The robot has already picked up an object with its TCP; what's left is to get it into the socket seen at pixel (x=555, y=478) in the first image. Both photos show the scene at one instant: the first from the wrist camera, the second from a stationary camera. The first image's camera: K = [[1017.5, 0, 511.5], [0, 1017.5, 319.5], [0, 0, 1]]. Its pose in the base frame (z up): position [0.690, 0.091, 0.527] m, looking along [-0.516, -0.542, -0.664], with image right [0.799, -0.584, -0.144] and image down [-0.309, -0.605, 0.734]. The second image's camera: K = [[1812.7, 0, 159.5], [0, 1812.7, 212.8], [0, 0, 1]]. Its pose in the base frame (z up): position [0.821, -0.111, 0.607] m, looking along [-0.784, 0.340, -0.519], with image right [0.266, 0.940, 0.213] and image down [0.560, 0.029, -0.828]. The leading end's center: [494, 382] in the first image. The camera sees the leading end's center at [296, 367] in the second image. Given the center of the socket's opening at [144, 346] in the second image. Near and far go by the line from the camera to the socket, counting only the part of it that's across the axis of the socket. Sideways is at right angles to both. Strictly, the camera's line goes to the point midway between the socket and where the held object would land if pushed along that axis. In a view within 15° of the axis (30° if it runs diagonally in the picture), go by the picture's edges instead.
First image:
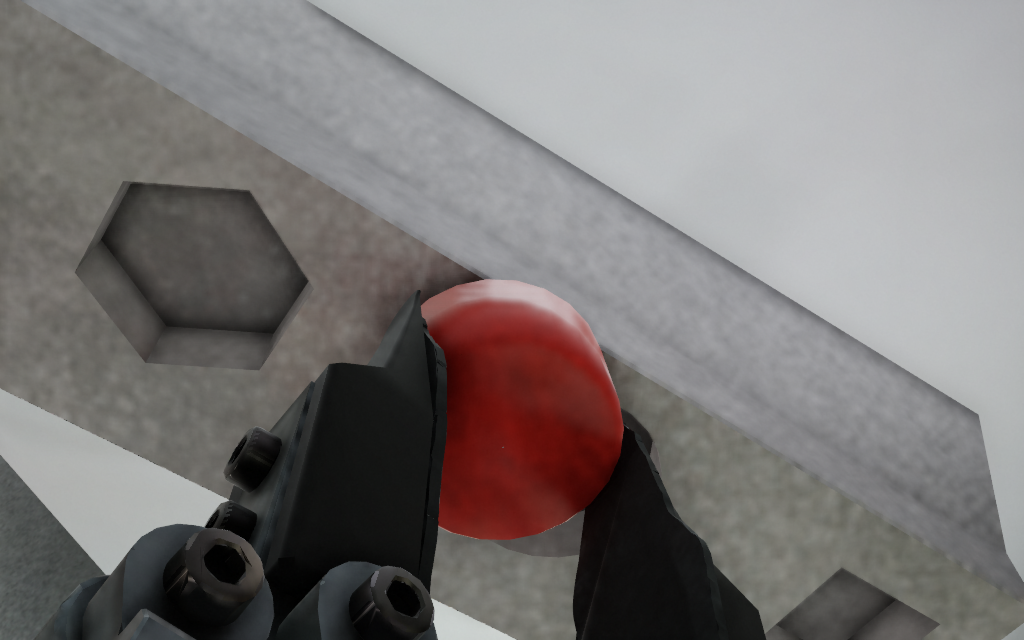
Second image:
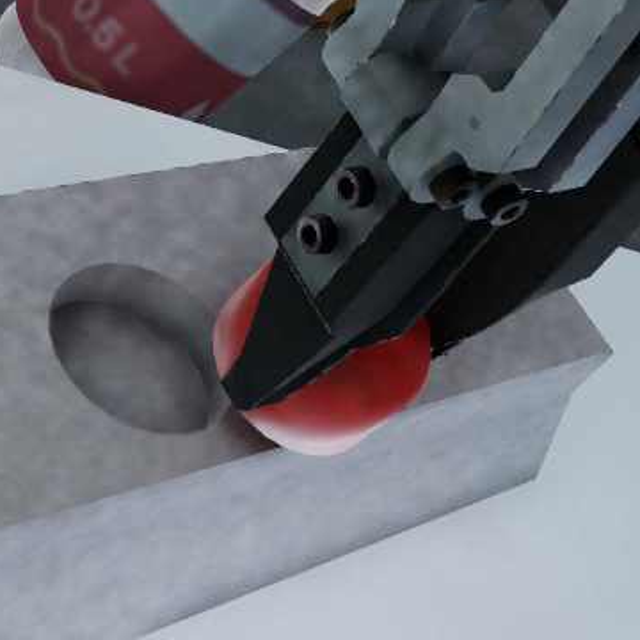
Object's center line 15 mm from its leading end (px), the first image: [501, 437]
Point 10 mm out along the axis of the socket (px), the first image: [557, 521]
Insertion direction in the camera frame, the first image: [0.00, -0.51, 0.86]
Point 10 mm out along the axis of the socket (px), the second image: [171, 309]
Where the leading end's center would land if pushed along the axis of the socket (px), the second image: [278, 388]
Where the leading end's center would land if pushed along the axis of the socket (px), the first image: [494, 358]
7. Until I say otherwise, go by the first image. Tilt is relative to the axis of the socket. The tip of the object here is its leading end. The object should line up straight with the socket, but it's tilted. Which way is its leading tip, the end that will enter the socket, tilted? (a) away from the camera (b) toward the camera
a
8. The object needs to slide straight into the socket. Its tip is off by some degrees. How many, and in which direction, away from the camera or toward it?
6 degrees, away from the camera.
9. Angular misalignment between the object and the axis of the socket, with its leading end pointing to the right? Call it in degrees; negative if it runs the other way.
-5
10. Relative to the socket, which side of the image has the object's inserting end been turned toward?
Left
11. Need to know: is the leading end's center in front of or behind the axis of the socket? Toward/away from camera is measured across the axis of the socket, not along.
In front
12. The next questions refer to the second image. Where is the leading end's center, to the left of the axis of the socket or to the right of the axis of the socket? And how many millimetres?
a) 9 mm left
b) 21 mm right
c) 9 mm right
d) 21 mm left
b
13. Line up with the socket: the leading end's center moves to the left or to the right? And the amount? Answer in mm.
Left, 21 mm
